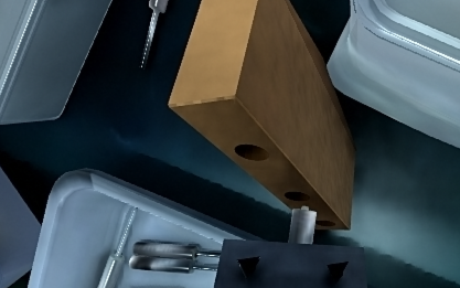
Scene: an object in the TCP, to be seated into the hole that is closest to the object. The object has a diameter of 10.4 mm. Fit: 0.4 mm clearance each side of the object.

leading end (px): (305, 206)
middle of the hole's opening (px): (297, 196)
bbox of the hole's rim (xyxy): [284, 191, 310, 201]
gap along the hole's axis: 2.4 mm
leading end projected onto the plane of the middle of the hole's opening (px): (306, 201)
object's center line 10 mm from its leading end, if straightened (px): (302, 228)
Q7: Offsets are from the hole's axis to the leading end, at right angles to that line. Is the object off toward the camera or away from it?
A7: away
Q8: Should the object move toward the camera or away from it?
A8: toward
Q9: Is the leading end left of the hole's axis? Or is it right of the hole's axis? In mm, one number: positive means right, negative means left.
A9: +4.0
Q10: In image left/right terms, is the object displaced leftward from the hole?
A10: No
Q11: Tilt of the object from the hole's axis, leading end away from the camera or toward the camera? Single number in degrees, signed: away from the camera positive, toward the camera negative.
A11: -15
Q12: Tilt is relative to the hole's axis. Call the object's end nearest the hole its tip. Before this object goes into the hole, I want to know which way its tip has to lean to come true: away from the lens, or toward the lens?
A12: Away from the lens
